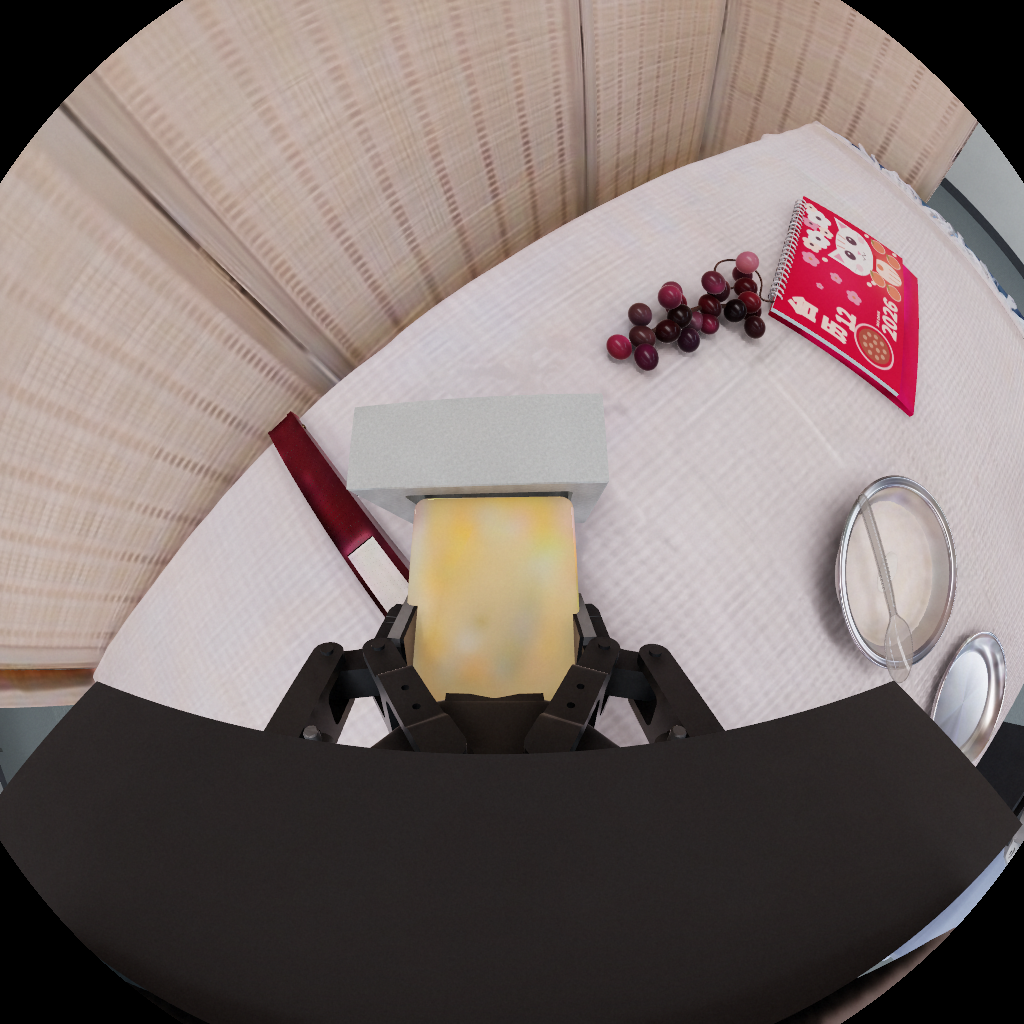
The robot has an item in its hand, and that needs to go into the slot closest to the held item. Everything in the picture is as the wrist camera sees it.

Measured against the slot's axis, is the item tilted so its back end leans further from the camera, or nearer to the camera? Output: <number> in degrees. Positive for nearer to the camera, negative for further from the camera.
12

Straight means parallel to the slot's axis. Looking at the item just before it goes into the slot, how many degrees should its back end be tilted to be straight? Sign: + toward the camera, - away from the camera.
-12°

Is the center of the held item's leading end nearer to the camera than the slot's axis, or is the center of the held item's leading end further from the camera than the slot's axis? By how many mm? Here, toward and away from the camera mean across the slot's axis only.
Hard to tell from this view: probably between 2.0 mm nearer and 9.0 mm further. I'd look again from closer, or from another side.

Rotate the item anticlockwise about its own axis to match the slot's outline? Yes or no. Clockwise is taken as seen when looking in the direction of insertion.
yes

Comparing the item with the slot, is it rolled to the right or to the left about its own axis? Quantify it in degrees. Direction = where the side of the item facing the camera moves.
3 degrees right

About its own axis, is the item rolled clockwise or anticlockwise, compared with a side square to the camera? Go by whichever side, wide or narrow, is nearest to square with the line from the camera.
anticlockwise

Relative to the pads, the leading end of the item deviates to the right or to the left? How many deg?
0 degrees
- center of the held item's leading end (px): (494, 508)
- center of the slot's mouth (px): (490, 501)
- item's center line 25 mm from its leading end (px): (494, 557)
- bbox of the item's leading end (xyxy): [419, 494, 568, 521]
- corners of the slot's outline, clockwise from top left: (403, 495), (573, 491), (568, 506), (424, 509)
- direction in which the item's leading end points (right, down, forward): [0.00, -0.92, 0.39]
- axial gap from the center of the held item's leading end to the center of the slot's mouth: 3.6 mm
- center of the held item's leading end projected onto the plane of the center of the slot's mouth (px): (494, 501)
